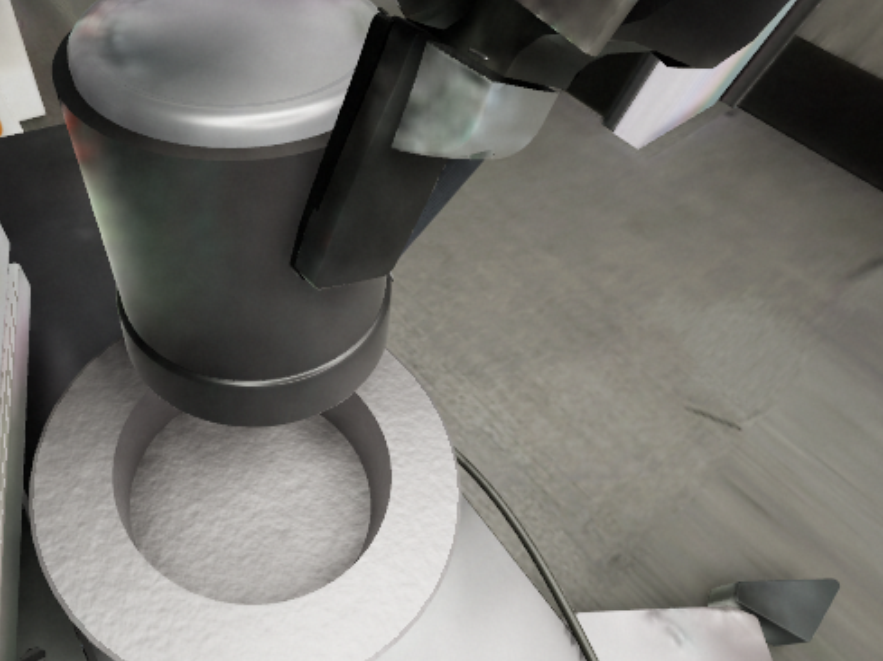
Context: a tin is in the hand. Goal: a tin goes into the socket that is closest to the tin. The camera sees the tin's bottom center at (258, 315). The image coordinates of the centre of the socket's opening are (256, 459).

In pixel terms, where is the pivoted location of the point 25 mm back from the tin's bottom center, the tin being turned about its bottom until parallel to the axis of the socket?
(262, 248)

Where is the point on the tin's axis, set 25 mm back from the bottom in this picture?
(252, 246)

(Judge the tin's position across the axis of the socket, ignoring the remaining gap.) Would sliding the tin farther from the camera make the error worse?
Yes

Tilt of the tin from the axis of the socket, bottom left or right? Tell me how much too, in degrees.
6° right

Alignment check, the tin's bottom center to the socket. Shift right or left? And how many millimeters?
2.5 mm right

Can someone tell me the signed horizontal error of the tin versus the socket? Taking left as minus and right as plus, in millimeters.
-2.5 mm

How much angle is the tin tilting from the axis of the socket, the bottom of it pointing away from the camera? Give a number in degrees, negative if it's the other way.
-1

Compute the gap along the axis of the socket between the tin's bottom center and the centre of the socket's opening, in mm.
18.2

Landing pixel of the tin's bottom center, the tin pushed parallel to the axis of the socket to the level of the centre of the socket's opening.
(255, 352)
